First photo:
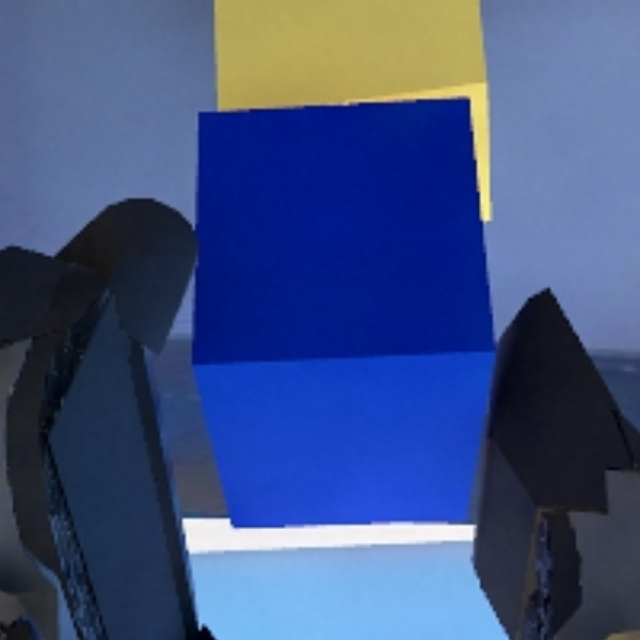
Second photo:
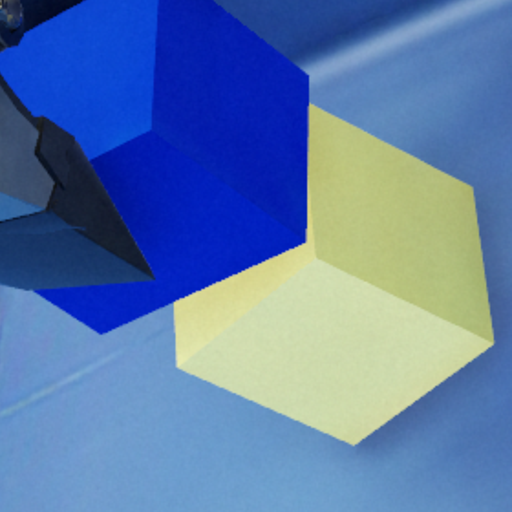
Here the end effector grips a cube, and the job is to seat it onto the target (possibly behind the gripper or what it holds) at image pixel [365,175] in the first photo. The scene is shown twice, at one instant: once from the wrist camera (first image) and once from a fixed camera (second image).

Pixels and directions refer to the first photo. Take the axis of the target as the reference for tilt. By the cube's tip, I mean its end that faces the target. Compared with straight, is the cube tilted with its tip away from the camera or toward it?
It's tilted with its tip away from the camera.
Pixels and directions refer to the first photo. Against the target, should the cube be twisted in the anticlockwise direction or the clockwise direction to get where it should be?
anticlockwise
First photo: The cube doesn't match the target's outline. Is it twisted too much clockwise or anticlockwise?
clockwise
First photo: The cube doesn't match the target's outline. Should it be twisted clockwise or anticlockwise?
anticlockwise
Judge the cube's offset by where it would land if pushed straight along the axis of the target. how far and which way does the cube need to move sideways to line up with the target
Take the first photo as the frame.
3.5 mm right
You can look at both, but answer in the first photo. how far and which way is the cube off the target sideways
3.5 mm left
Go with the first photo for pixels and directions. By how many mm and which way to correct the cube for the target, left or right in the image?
3.5 mm right
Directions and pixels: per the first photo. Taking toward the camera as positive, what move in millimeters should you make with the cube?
1.9 mm
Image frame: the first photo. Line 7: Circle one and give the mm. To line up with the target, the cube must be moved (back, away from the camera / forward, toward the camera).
Forward, toward the camera, 1.9 mm
